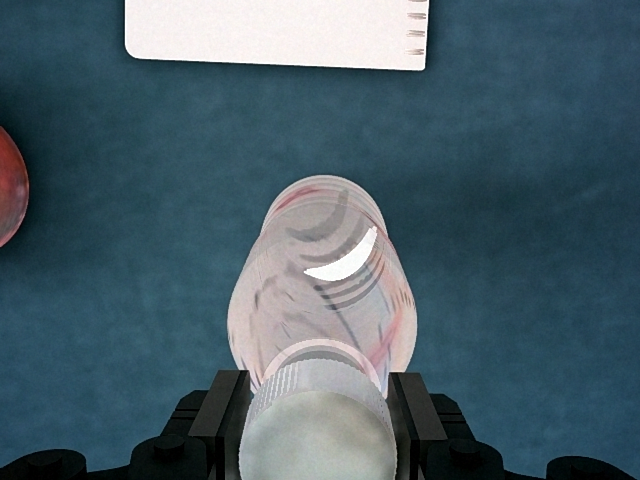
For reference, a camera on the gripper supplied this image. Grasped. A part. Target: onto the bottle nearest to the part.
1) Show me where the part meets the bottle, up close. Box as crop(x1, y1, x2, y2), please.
crop(190, 220, 450, 480)
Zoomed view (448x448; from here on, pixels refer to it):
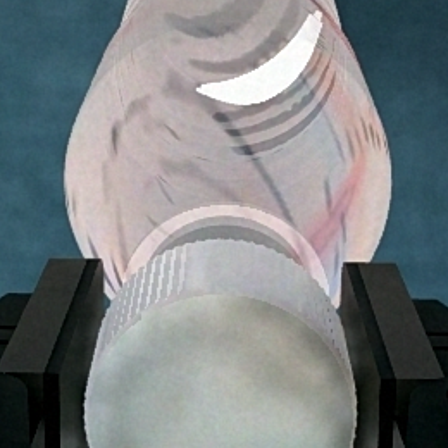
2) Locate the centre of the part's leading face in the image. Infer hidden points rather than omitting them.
(221,357)
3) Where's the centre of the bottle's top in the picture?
(224,304)
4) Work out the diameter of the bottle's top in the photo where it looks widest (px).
211
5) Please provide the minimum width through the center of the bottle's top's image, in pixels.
191
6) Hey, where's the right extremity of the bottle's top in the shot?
(330,306)
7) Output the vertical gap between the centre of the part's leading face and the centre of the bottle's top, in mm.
24.0
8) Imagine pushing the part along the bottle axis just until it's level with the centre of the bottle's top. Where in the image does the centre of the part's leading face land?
(223,276)
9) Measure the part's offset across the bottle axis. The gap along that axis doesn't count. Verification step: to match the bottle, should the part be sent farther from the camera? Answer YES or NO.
YES
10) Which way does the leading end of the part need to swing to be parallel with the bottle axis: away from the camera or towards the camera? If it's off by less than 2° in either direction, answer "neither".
towards
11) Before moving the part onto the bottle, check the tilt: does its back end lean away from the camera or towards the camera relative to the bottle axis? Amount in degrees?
5.0° towards
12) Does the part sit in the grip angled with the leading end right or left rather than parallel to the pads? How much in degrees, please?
0.1° left
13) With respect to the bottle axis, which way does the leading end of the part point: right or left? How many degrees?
0.1° left
